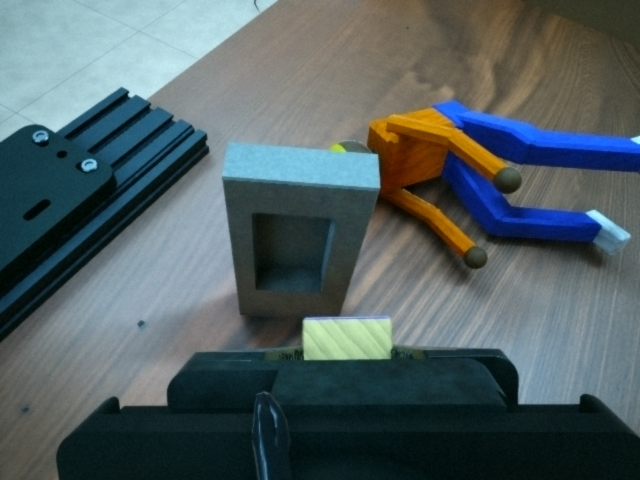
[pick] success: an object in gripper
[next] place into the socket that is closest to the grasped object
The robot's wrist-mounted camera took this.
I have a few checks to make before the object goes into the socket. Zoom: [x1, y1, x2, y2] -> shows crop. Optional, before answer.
[180, 40, 560, 420]
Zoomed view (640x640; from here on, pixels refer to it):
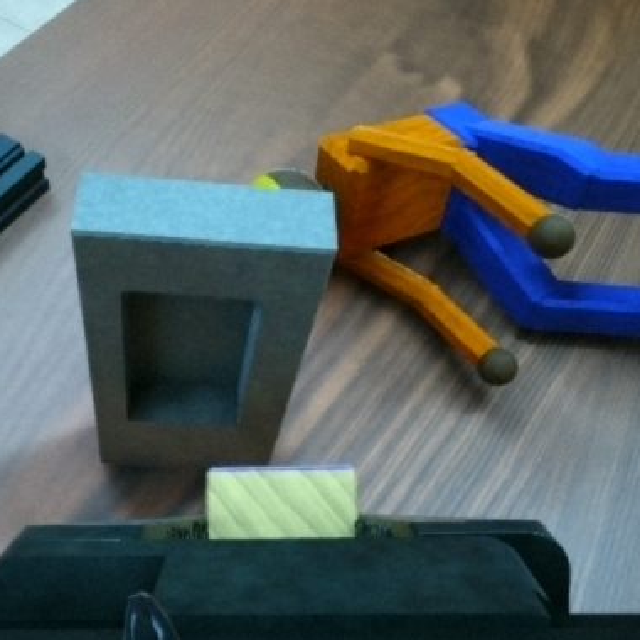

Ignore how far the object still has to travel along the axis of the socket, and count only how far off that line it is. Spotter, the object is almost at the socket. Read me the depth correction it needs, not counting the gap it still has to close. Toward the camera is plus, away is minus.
+7.8 mm

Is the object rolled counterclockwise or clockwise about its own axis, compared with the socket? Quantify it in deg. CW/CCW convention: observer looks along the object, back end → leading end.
Counterclockwise, 10°

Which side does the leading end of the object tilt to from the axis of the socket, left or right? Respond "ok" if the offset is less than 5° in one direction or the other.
ok

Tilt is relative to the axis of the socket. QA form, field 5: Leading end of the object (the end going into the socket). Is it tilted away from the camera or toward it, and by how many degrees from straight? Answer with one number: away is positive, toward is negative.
-8°

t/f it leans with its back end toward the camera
false

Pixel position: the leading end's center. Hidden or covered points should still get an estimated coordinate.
(284, 499)

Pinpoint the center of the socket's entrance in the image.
(186, 368)

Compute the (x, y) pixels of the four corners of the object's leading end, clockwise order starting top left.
(206, 466), (355, 464), (342, 524), (231, 525)

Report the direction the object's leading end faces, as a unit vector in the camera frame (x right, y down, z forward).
[0.00, -0.91, 0.42]

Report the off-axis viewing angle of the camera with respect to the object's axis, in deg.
77°

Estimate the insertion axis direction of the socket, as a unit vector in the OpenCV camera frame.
[0.02, -0.84, 0.55]

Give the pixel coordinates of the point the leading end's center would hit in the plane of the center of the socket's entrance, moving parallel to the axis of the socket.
(282, 385)

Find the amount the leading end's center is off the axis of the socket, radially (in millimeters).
26.8 mm
